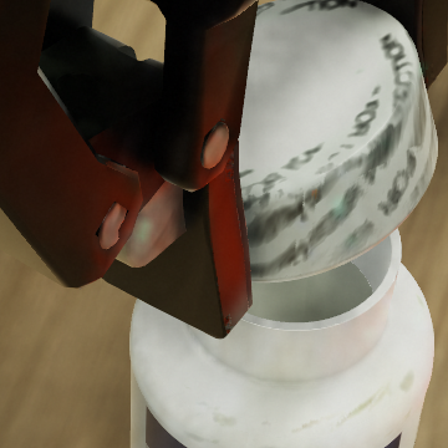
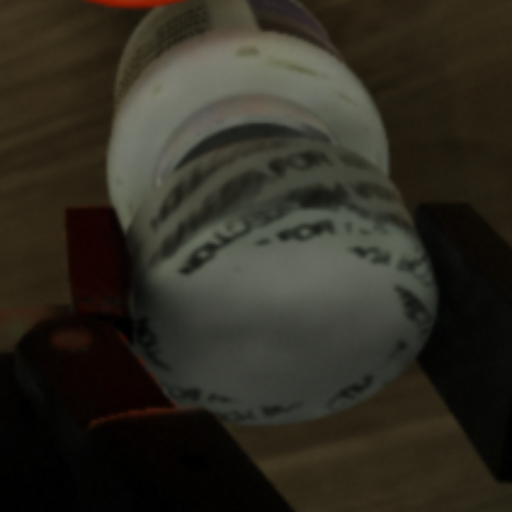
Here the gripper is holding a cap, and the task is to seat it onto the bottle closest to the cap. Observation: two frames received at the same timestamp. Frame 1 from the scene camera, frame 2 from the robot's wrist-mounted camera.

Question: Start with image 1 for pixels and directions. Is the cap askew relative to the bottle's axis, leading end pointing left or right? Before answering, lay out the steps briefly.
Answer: Leading end at (300, 185)
10 mm back along its center line: (279, 131)
If it were straight, that would be at (305, 134)
The difference has a component of 25.8 px left
At about 7.55 px/mm, that's 25.8 / 7.55 = 3.4 mm
Its rear end leans asin(3.4 / 10) = 20° that way, so its leading end points right
=> Right
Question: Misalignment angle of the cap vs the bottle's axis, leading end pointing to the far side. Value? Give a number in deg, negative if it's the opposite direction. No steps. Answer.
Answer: -5
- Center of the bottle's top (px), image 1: (291, 242)
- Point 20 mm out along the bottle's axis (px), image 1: (301, 146)
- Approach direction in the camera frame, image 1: [0.01, 0.57, 0.82]
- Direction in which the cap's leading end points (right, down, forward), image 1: [0.34, 0.63, 0.70]
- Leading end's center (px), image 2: (262, 243)
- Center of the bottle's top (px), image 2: (256, 215)
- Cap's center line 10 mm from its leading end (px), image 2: (275, 292)
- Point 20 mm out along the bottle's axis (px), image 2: (269, 265)
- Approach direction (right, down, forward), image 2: [0.11, -0.33, 0.94]
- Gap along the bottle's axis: 12.3 mm
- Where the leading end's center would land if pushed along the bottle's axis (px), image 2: (255, 213)
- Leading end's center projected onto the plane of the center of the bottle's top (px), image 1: (293, 242)
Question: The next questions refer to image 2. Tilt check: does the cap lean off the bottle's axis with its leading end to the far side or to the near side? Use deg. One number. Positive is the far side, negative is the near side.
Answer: -21
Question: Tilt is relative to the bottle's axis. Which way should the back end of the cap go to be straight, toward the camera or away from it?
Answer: Toward the camera, by 21°.
